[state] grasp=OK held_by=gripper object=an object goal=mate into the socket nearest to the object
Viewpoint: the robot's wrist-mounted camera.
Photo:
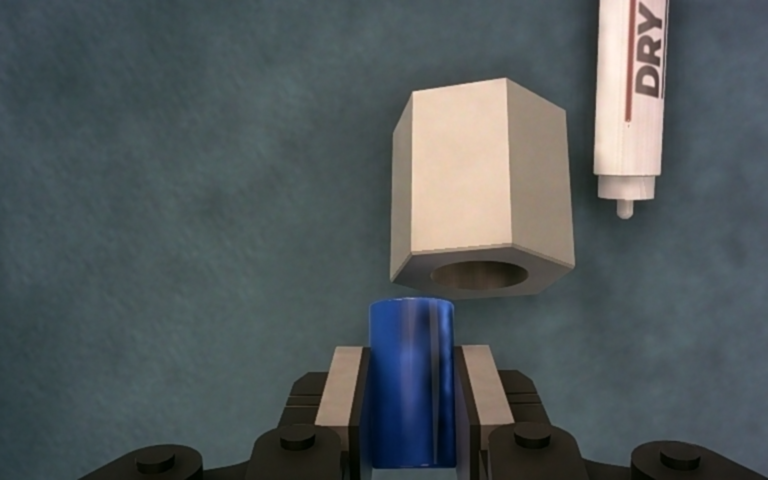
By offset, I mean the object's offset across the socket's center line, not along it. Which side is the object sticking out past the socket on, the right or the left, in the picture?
left
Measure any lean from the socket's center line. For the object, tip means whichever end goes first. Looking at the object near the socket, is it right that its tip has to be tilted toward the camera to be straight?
No
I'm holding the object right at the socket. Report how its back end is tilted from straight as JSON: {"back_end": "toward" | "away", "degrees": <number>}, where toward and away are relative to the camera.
{"back_end": "away", "degrees": 4}
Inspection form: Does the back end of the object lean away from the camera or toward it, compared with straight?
The back end leans 4° away from the camera.
